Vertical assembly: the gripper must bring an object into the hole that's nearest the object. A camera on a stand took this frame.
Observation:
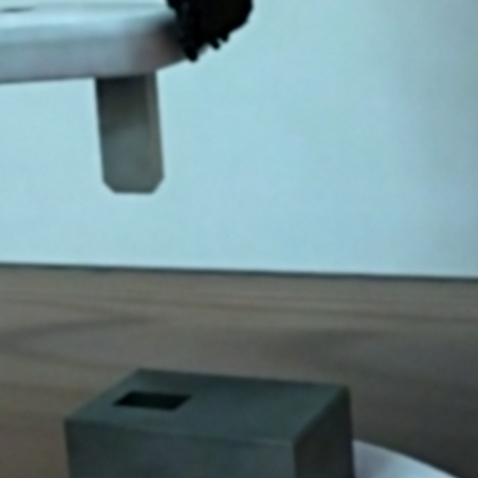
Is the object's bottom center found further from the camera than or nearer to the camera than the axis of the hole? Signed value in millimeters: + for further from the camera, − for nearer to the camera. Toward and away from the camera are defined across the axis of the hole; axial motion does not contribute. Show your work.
Bottom at (134, 192), hole at (151, 400)
Gap along the axis ≈ 33.8 mm
Pushed straight in, it lands at (154, 421)
Its miss has a component of 20.7 px nearer to the camera
Scale that way ≈ 2.28 px/mm
Offset = 20.7 / 2.28 = 9.1 mm
Answer: -9.1
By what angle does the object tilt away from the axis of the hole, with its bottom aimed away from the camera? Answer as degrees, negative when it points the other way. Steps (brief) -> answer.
If it were straight, the object would be seen about 81° from end-on
It's seen about 77° from end-on
Its upper end leans 81 - 77 = 4° nearer to the camera, so its bottom points further from the camera
Answer: 4
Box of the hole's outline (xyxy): [110, 390, 193, 411]
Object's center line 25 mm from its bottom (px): (120, 14)
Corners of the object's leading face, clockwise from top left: (104, 194), (115, 188), (164, 190), (153, 196)
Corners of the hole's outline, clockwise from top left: (110, 405), (131, 390), (193, 396), (173, 411)
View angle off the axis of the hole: 71°
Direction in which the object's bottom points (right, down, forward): [0.07, 0.97, 0.22]
